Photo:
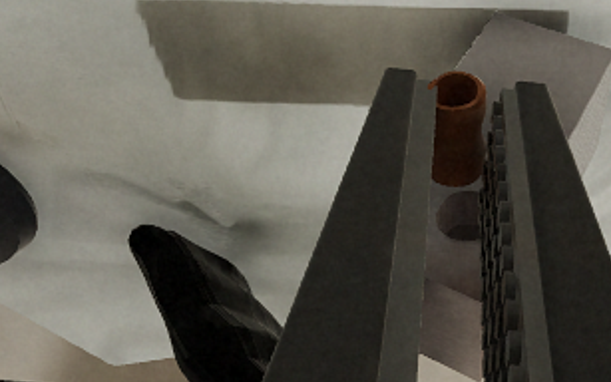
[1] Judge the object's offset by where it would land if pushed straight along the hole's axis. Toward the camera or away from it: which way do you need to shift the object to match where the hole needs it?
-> Away
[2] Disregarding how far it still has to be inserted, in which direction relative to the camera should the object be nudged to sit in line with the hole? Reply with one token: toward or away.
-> away
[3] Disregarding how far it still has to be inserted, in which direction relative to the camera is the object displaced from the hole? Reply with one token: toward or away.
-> toward
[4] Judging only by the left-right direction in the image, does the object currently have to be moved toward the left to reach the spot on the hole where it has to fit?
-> No
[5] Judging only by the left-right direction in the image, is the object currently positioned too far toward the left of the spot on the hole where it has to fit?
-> Yes
